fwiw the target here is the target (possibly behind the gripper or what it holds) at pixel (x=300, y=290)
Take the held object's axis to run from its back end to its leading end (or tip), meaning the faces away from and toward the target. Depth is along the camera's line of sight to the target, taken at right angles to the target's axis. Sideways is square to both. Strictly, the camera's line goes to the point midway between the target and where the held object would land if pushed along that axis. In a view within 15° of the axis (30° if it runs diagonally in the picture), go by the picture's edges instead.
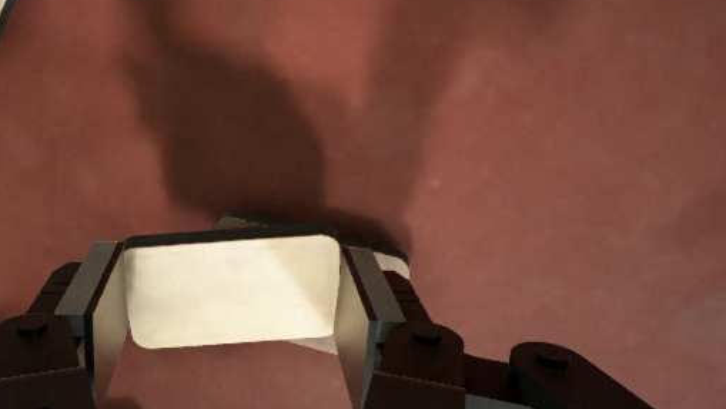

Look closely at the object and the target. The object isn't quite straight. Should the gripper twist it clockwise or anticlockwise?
clockwise

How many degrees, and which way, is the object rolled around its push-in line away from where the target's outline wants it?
12° counterclockwise.

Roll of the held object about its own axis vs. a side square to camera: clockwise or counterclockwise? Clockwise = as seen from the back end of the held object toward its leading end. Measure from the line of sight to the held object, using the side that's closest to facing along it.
counterclockwise

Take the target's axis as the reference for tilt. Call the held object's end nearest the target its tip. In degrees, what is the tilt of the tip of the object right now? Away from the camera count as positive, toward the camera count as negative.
-6°

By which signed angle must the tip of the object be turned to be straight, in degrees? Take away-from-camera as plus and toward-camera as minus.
+6°

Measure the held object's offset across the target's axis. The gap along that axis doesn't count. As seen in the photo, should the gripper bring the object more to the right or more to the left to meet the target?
It should bring it more to the right.

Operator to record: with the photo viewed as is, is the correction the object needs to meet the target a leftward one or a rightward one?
Rightward

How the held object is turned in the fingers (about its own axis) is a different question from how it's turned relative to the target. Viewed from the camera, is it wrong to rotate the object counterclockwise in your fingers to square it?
Yes

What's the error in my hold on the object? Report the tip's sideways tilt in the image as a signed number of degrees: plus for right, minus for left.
-20°

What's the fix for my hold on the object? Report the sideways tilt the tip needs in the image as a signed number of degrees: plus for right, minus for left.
20°

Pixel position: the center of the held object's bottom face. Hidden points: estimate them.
[232, 280]

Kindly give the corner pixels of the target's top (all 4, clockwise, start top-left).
[213, 212], [414, 260], [387, 369], [198, 318]

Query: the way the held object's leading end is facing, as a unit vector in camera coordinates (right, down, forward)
[-0.03, -0.50, 0.87]

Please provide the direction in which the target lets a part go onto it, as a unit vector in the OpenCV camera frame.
[0.23, -0.26, 0.94]

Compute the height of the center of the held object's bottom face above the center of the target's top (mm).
11

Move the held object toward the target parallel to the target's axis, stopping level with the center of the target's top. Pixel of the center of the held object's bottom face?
[246, 261]
